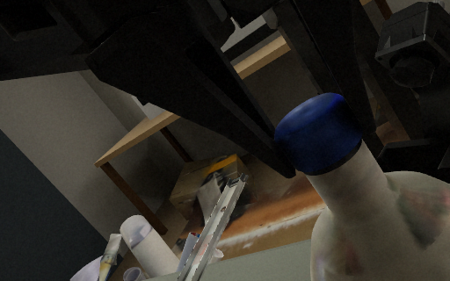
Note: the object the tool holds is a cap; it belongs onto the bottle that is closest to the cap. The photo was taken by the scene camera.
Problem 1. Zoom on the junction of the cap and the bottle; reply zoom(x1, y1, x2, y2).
zoom(260, 80, 390, 210)
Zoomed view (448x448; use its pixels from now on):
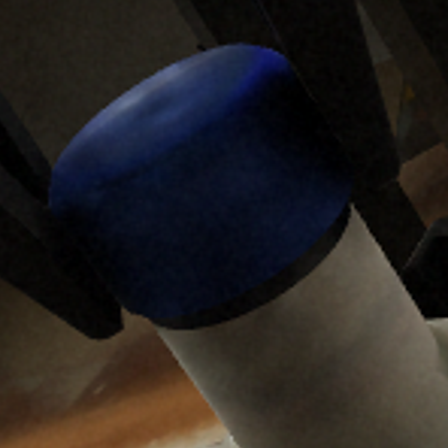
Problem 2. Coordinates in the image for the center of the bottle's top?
(242, 253)
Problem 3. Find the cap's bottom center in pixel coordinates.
(228, 228)
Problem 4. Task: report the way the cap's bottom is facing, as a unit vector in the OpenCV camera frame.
[0.60, 0.76, 0.27]
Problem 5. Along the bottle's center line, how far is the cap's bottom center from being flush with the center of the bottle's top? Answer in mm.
3 mm
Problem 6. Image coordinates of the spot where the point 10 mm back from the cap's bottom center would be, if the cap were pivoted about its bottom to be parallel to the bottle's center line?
(180, 155)
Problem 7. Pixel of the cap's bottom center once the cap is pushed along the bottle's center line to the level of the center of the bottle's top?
(240, 246)
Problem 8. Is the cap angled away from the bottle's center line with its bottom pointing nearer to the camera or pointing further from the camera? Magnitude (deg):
Further, 1 deg
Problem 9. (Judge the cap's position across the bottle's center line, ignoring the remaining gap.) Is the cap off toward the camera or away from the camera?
away from the camera
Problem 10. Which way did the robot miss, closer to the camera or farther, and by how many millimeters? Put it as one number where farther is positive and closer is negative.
+2 mm
